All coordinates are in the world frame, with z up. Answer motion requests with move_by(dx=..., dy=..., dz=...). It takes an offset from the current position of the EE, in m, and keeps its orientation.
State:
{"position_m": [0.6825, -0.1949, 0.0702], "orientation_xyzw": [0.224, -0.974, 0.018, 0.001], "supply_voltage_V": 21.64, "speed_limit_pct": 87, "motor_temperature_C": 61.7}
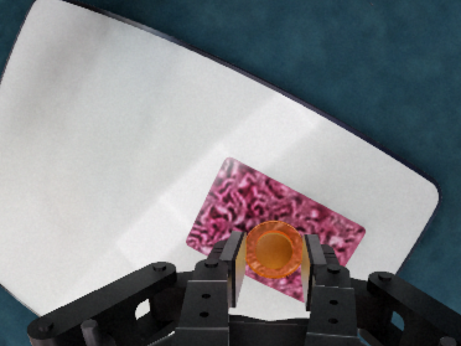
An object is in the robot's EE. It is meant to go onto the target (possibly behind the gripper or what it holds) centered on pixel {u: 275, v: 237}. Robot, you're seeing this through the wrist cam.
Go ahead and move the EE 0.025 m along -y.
move_by(dx=0.0000, dy=-0.0250, dz=0.0000)

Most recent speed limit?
87%
